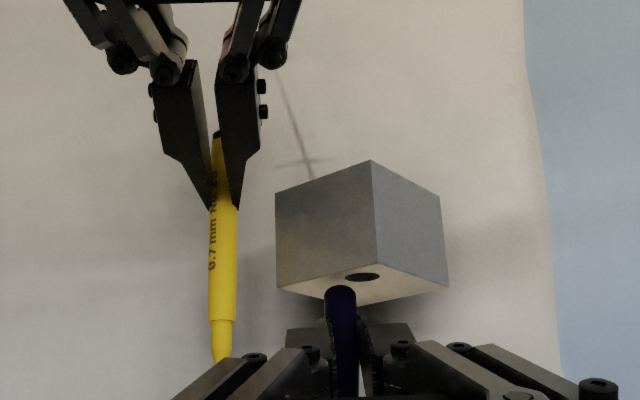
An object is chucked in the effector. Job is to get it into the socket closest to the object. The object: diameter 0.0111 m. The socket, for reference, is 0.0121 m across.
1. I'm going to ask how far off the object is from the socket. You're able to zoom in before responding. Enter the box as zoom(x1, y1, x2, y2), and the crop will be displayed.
zoom(270, 240, 430, 400)
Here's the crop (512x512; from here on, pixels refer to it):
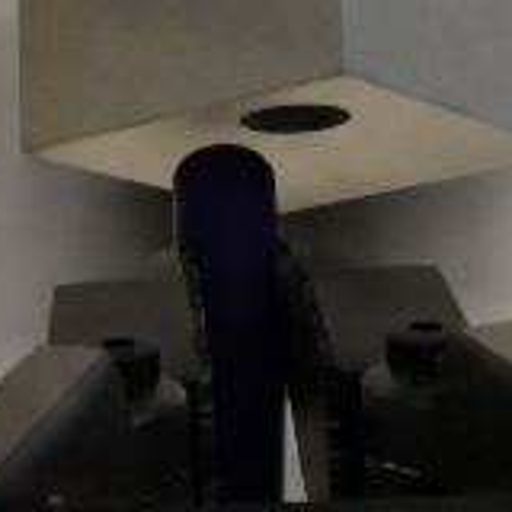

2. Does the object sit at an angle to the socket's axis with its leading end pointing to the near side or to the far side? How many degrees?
Far side, 24.2 degrees

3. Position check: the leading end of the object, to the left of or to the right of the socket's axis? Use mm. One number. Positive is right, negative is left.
-8.2

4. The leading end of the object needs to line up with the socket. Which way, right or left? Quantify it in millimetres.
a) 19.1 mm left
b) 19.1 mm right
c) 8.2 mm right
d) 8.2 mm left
c

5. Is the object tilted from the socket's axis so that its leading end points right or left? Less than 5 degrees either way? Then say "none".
none
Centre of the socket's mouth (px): (295, 119)
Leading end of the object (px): (222, 173)
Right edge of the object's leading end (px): (274, 169)
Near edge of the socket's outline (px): (295, 104)
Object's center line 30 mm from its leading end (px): (237, 417)
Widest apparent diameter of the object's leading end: 103 px
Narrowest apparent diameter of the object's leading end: 63 px
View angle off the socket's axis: 75.3 degrees
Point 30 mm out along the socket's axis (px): (314, 403)
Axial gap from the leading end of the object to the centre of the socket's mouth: 4.9 mm
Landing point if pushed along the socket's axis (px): (220, 129)
